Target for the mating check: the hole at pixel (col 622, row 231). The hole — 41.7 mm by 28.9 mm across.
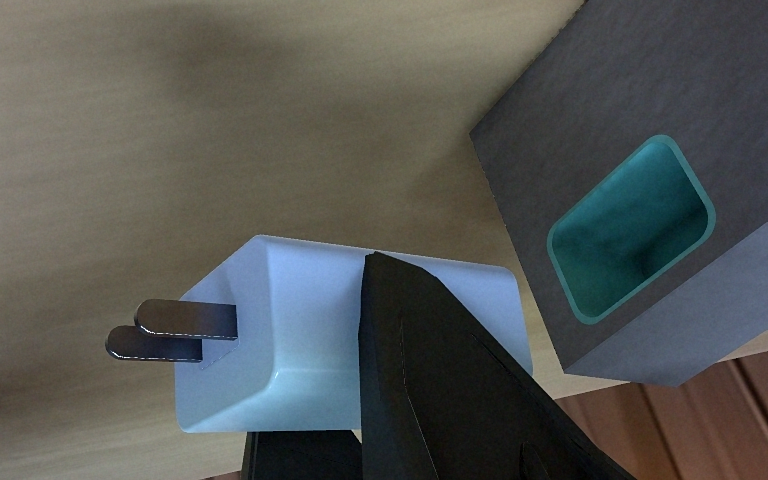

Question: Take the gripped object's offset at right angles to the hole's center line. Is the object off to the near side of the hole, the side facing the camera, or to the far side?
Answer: near
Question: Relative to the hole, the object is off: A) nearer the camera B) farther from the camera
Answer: A
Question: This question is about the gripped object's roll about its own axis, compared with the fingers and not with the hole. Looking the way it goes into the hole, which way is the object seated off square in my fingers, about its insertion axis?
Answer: Clockwise
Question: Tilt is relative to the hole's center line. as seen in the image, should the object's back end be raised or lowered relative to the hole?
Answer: it should be raised.
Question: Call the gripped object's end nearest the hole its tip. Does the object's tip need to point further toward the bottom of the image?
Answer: Yes
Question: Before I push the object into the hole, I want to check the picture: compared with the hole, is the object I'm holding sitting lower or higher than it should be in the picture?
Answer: lower
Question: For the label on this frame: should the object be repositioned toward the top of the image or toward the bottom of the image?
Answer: Top
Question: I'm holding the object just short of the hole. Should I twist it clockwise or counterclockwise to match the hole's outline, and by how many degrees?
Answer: Counterclockwise, 15 degrees.
